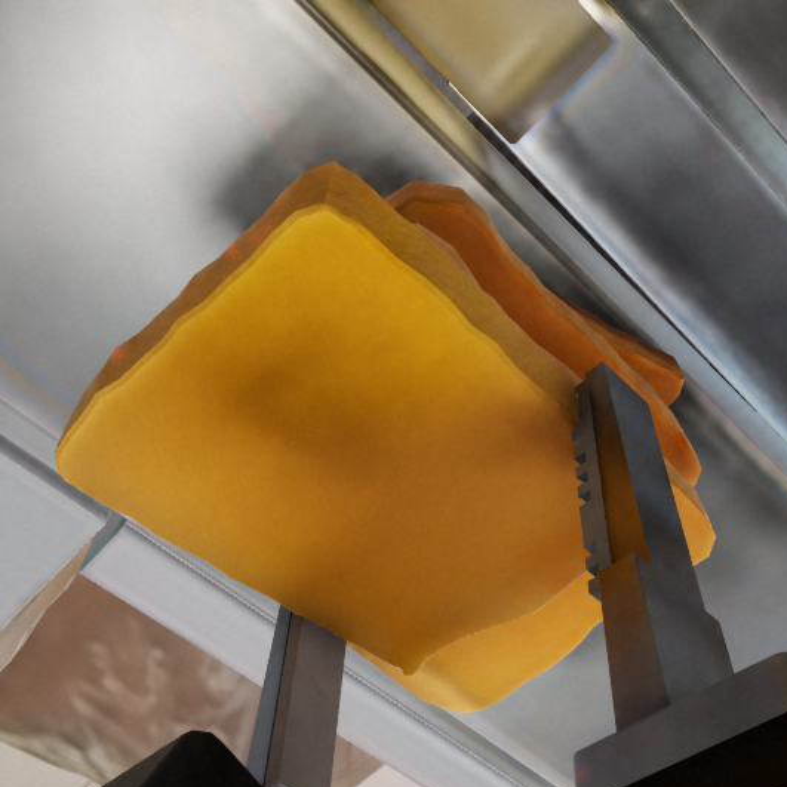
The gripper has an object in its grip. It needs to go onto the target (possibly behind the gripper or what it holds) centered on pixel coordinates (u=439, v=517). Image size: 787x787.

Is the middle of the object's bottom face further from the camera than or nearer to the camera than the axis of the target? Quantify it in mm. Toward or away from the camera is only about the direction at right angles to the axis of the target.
27.4 mm nearer

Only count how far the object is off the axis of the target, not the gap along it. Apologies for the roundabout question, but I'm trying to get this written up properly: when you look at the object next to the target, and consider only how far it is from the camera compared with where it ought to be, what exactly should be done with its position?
Move it farther from the camera

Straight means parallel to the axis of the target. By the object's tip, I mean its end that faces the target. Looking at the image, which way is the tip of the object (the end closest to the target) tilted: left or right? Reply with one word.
right

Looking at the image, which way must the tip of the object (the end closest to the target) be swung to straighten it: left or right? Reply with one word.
left

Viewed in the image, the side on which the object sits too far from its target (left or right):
Left

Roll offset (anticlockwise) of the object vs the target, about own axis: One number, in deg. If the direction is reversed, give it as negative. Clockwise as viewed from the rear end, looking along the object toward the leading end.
0

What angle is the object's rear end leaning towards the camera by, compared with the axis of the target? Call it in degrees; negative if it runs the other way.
-11

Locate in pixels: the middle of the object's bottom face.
(375, 437)

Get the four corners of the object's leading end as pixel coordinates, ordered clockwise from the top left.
(51, 404), (333, 140), (679, 469), (403, 635)

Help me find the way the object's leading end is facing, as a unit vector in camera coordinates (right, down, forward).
[-0.01, -0.68, 0.73]

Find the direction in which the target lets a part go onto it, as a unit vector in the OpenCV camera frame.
[-0.05, -0.53, 0.85]

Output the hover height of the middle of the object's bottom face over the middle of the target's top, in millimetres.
16.1

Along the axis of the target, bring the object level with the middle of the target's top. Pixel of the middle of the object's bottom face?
(378, 393)

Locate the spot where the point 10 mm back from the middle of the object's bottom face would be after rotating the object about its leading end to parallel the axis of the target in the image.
(374, 468)
